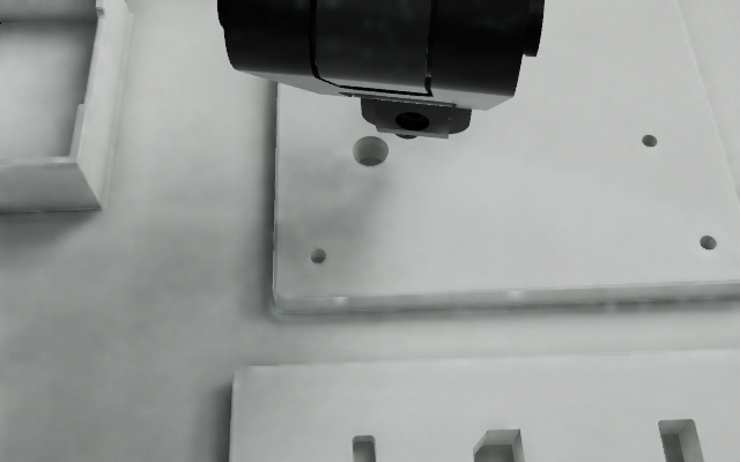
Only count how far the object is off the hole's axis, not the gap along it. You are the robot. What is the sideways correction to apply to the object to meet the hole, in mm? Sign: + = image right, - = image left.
-8.7 mm
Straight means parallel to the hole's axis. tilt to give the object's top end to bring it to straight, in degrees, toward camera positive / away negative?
-7°
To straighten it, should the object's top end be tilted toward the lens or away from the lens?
Away from the lens, 7 degrees.
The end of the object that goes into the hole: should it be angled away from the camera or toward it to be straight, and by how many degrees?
Toward the camera, 7°
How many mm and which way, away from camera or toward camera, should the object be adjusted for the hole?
1.1 mm away from the camera.
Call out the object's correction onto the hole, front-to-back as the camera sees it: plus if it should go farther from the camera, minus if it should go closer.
+1.1 mm
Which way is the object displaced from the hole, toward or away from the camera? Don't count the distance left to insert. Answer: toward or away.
toward
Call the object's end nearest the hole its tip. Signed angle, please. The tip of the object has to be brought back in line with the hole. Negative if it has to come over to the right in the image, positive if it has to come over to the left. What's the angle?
-6°
